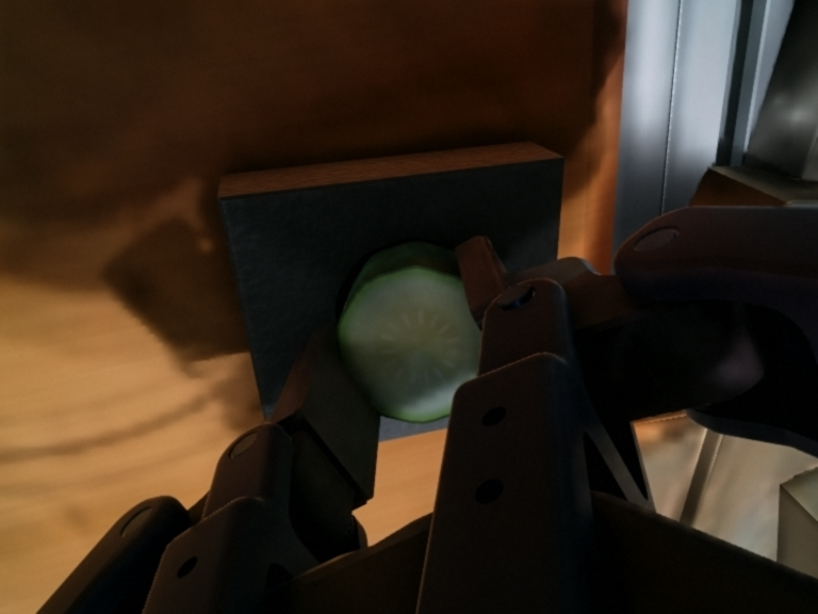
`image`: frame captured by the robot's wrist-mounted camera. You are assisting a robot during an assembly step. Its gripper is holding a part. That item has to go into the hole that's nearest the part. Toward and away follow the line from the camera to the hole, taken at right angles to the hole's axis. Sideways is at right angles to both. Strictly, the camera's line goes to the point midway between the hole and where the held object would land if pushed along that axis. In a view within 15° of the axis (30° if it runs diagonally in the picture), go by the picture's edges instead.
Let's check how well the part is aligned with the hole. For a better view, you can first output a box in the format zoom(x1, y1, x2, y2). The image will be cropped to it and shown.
zoom(270, 160, 550, 440)
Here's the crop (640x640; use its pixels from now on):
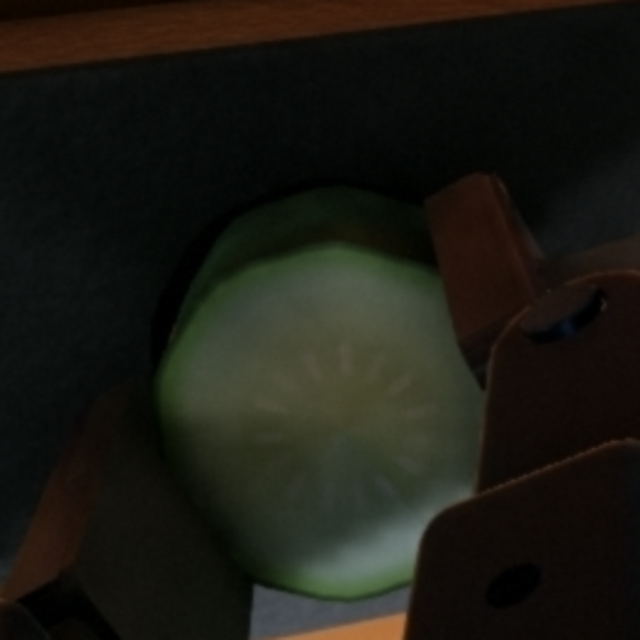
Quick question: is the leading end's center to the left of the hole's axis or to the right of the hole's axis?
right
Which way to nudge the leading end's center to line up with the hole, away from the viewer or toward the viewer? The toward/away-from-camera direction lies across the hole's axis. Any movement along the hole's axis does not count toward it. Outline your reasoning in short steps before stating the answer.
Leading end at [345, 352], hole at [327, 347]
Gap along the axis ≈ 6.7 mm
Pushed straight in, it lands at [330, 324]
Its miss has a component of 19.3 px toward the viewer
Scale that way ≈ 7.84 px/mm
Offset = 19.3 / 7.84 = 2.5 mm
Answer: away
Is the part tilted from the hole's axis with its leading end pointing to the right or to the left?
right
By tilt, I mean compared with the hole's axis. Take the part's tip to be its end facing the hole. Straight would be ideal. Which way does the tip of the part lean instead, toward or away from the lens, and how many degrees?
Away from the lens, 13°
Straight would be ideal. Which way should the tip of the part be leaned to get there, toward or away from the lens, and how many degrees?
Toward the lens, 13°
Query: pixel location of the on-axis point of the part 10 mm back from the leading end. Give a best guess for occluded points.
[344, 388]
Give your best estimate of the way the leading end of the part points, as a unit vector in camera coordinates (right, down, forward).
[0.03, -0.35, 0.94]
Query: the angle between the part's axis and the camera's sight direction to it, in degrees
21
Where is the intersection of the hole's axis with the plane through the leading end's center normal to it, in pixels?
[343, 376]
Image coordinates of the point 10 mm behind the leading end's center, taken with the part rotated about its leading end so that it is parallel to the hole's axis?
[371, 398]
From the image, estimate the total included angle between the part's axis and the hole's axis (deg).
17
